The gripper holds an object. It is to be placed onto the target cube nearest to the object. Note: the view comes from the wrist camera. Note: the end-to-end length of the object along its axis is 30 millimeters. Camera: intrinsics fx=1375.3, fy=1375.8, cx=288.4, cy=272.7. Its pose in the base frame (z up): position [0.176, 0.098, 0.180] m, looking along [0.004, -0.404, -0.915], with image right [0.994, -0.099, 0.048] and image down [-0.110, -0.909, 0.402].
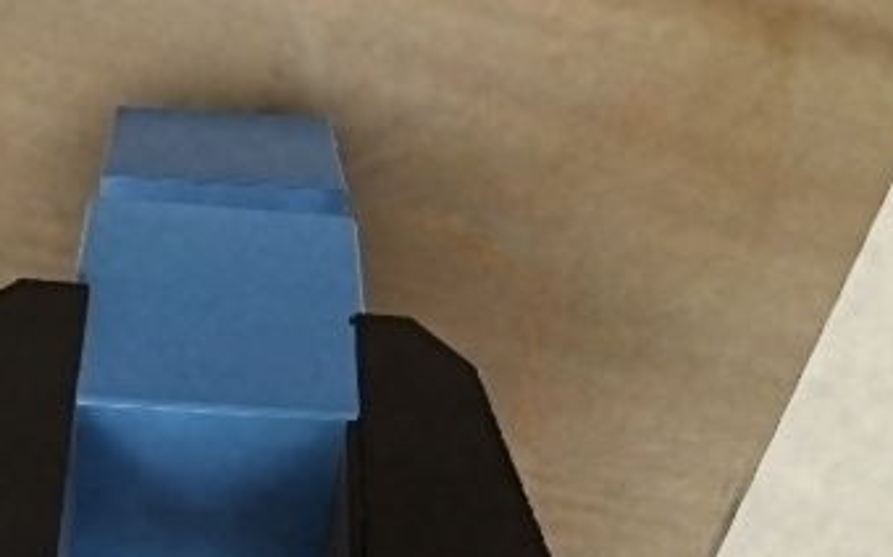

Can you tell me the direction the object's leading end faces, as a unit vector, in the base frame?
[0.06, 0.24, -0.97]
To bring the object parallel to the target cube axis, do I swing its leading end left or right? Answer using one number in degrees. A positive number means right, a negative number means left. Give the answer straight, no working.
-2
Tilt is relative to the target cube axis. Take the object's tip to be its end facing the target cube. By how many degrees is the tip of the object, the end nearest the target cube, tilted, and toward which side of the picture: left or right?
2° to the right
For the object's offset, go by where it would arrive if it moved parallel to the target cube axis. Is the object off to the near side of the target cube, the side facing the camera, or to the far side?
near
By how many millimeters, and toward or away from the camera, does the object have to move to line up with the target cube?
6.8 mm away from the camera.
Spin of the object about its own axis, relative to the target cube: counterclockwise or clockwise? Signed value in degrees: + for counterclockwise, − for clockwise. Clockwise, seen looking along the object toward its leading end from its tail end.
-1
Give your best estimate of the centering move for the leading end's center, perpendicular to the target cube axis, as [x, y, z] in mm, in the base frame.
[-0.4, -6.8, 0.0]
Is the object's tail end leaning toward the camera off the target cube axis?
No
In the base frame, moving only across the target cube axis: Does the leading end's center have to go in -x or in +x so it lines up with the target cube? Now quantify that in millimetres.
0.4 mm -x
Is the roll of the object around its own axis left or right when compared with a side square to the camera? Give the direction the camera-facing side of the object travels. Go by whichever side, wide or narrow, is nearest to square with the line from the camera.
Right
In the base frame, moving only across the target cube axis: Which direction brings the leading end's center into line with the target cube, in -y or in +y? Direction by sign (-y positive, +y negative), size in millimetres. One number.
+6.8
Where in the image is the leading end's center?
(213, 312)
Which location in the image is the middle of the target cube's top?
(217, 298)
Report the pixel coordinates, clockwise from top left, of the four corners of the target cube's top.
(98, 174), (349, 189), (326, 412), (93, 402)
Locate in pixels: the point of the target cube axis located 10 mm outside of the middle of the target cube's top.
(217, 335)
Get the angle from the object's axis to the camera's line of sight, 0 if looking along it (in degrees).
39
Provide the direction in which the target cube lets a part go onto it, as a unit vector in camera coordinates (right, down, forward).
[-0.05, -0.40, 0.91]
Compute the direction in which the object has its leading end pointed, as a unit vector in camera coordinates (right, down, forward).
[-0.01, -0.61, 0.79]
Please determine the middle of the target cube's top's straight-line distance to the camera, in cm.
16.6 cm
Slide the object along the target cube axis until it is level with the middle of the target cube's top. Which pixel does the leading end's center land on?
(214, 246)
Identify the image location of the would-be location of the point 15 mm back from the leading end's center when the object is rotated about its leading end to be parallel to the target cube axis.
(213, 379)
